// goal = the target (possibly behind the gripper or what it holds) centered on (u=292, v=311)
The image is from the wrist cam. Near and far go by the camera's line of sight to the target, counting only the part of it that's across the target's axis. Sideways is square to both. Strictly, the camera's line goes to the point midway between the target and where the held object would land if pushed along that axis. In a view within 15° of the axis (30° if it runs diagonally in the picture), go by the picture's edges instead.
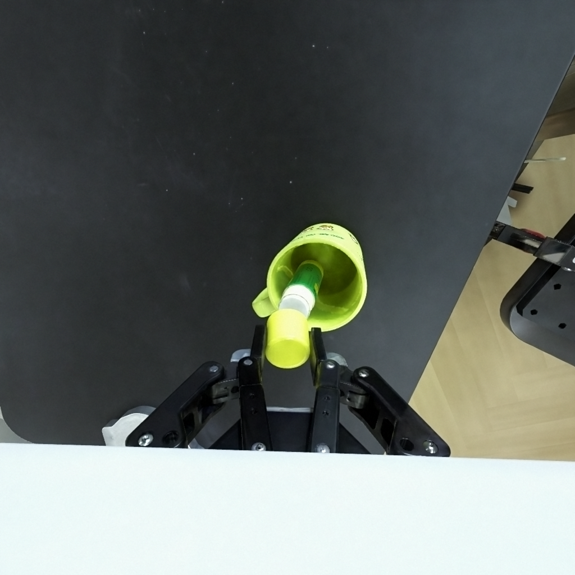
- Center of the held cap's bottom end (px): (287, 324)
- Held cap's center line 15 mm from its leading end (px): (287, 338)
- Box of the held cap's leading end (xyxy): [266, 308, 307, 339]
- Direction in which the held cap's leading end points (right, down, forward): [-0.01, -0.55, 0.84]
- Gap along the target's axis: 20.1 mm
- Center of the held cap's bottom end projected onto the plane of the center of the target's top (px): (292, 313)
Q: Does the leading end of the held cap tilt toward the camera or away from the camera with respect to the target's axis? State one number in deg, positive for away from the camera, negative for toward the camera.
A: -8
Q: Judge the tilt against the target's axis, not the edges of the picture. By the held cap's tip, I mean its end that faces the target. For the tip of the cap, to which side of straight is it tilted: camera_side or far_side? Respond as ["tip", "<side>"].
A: ["tip", "camera_side"]
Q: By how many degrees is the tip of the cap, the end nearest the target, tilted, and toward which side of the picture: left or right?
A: 16° to the left
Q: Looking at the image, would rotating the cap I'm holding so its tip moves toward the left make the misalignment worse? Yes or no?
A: Yes
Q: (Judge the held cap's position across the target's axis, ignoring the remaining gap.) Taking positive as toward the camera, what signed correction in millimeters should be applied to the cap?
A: +1.8 mm
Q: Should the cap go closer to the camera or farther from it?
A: Closer
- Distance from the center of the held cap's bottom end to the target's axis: 1.8 mm
